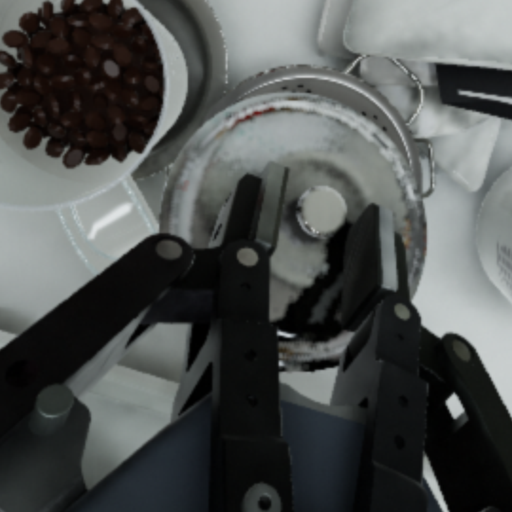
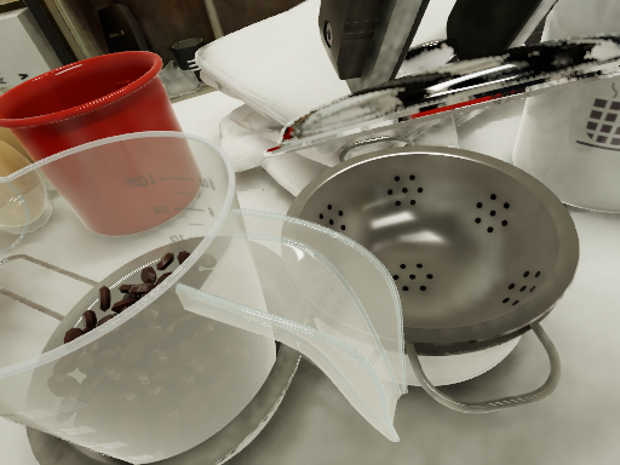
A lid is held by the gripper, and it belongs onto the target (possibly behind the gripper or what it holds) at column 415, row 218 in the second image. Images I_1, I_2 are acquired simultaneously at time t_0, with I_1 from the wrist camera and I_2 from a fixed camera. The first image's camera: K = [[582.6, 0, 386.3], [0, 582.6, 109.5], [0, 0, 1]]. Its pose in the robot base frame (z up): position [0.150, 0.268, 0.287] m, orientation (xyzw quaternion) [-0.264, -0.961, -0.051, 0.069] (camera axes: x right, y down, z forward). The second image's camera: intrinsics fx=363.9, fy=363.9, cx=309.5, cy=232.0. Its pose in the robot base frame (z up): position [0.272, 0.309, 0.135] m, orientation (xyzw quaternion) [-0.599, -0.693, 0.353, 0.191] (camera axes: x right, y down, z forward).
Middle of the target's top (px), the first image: (306, 186)
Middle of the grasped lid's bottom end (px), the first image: (305, 221)
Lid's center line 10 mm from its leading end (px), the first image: (315, 215)
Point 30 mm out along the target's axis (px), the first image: (307, 201)
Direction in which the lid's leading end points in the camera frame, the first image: [-0.44, 0.35, 0.82]
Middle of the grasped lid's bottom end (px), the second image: (433, 118)
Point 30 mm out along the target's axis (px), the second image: (419, 146)
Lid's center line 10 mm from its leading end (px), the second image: (428, 80)
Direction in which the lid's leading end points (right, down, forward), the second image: [0.22, 0.95, 0.21]
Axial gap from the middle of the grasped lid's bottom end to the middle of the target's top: 41 mm
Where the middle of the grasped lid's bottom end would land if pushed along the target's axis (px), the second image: (425, 224)
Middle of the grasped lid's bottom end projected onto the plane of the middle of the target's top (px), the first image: (303, 197)
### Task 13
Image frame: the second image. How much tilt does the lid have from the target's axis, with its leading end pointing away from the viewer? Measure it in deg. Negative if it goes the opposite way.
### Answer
-28.3
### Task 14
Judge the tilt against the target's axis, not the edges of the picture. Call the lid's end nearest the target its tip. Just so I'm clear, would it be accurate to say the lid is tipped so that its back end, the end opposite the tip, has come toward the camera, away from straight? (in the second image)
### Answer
No
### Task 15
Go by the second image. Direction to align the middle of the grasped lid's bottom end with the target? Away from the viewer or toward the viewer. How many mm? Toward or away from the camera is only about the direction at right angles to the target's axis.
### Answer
Away, 3 mm
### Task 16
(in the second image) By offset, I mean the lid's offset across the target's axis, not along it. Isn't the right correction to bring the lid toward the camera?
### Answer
No
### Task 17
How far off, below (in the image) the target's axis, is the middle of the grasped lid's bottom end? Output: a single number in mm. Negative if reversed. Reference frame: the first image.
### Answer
5
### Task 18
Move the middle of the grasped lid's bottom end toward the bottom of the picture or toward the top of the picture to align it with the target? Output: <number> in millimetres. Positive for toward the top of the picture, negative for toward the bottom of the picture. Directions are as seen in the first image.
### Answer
5
